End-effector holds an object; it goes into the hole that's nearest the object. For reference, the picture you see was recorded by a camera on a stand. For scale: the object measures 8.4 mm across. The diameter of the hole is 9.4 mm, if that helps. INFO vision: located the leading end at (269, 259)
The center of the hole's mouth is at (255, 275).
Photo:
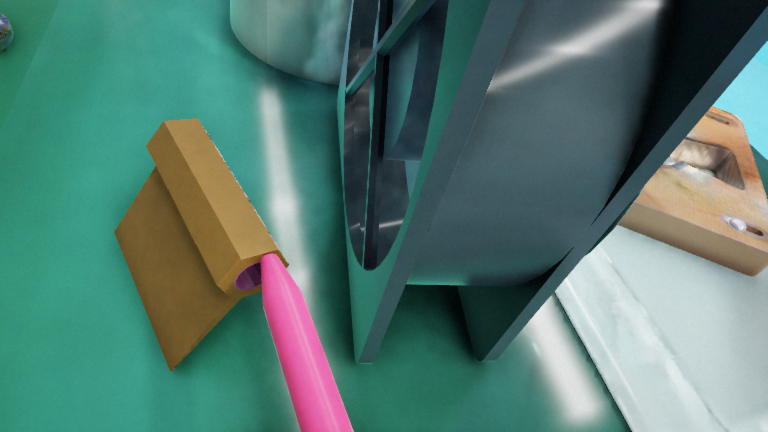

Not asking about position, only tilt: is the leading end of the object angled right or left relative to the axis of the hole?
Right
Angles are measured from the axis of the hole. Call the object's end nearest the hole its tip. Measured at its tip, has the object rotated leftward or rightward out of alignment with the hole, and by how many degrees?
Rightward, 9°
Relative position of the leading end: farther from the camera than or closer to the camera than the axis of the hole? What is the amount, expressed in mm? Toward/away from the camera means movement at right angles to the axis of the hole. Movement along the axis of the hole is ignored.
Closer, 5 mm
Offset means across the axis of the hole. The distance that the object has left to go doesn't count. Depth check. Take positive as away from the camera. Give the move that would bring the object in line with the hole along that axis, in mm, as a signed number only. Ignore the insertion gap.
+5
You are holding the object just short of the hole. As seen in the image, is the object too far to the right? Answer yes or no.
Yes
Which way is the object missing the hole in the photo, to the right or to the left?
It's missing it to the right.
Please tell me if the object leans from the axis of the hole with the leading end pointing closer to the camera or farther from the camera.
Farther
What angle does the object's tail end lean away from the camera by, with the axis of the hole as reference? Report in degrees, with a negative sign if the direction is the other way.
-8
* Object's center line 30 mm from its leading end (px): (309, 379)
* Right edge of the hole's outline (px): (273, 265)
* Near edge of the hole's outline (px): (249, 266)
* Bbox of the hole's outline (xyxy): [236, 261, 274, 288]
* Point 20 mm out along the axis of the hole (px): (295, 346)
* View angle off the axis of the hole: 59°
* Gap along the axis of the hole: 1 mm
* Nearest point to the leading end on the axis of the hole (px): (257, 278)
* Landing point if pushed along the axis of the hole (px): (267, 256)
